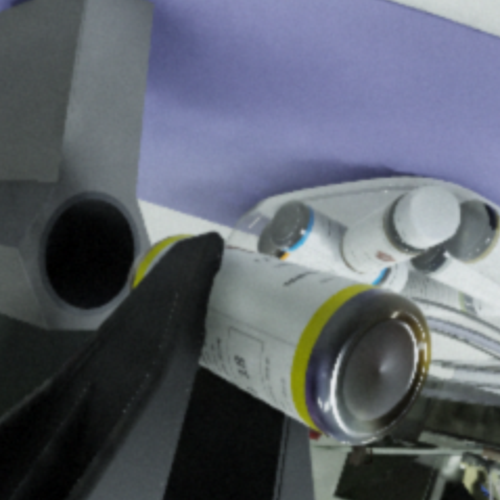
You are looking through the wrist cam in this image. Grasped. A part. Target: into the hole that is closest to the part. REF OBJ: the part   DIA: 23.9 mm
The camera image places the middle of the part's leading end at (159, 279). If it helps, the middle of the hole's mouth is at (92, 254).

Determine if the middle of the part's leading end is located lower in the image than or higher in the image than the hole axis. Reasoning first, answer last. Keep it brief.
Leading end at (159, 279), hole at (92, 254)
Gap along the axis ≈ 27.7 mm
Pushed straight in, it lands at (88, 265)
Its miss has a component of 12.0 px toward the bottom of the picture
Scale that way ≈ 3.85 px/mm
Offset = 12.0 / 3.85 = 3.1 mm
Answer: lower
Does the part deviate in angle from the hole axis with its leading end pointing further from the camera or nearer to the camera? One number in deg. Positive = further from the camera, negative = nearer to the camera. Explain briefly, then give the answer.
Leading end at (159, 279)
50 mm back along its center line: (298, 338)
If it were straight, that would be at (347, 311)
The difference has a component of 35.5 px nearer to the camera
At about 3.12 px/mm, that's 35.5 / 3.12 = 11.4 mm
Its rear end leans asin(11.4 / 50) = 13° that way, so its leading end points further from the camera
Answer: 13
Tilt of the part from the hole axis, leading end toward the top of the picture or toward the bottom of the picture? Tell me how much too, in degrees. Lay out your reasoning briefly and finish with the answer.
Leading end at (159, 279)
50 mm back along its center line: (298, 338)
If it were straight, that would be at (347, 311)
The difference has a component of 32.6 px toward the bottom of the picture
At about 5.76 px/mm, that's 32.6 / 5.76 = 5.7 mm
Its rear end leans asin(5.7 / 50) = 7° that way, so its leading end points toward the top of the picture
Answer: 7 degrees up
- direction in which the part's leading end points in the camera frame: [-0.47, -0.09, 0.88]
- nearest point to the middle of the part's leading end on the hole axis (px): (163, 266)
